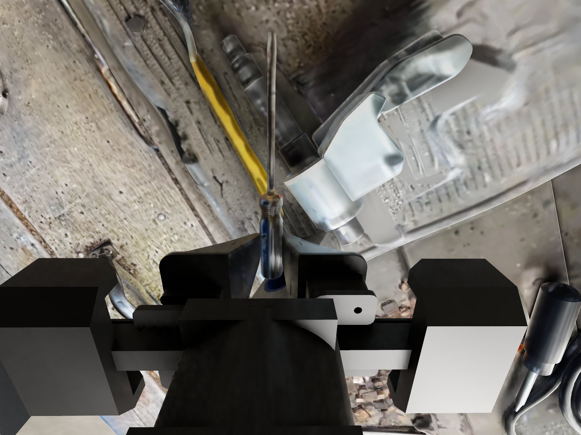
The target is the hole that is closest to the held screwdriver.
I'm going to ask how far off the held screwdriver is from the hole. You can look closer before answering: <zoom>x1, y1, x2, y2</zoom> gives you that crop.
<zoom>190, 180, 320, 310</zoom>
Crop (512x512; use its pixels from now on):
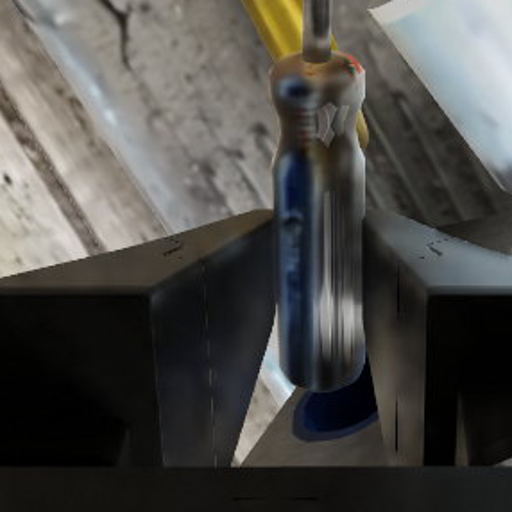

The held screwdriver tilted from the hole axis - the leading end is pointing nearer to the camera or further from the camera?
further

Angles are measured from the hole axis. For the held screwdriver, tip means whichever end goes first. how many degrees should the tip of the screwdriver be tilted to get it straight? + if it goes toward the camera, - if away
+10.9°

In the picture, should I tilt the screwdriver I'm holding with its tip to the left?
No
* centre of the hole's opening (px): (353,392)
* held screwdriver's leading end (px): (321,378)
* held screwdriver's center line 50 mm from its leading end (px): (319,101)
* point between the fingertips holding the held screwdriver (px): (326,229)
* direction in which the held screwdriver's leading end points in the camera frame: [-0.02, 0.93, 0.38]
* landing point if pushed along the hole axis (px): (335,401)
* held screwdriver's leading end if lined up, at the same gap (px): (340,369)
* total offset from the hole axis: 4 mm
